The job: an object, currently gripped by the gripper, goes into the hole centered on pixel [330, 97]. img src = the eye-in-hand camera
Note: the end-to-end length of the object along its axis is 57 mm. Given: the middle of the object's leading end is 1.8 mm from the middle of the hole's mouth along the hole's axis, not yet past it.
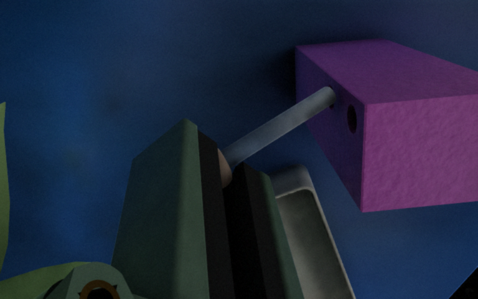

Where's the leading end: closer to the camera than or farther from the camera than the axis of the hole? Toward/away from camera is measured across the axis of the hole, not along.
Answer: Closer
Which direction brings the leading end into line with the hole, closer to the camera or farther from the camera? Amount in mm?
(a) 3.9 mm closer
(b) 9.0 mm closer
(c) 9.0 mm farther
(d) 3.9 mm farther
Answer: c
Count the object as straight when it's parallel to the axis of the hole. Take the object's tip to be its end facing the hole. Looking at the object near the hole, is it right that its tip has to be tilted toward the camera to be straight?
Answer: Yes
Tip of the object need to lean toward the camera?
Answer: Yes
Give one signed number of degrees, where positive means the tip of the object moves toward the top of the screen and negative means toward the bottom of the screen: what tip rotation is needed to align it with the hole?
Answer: -23.9
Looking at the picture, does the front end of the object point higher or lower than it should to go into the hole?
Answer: higher
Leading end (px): (331, 93)
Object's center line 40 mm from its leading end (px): (225, 157)
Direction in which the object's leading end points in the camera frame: [0.85, -0.51, 0.17]
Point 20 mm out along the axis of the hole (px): (272, 102)
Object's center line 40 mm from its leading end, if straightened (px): (207, 105)
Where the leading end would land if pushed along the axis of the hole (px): (337, 92)
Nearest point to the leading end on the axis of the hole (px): (325, 97)
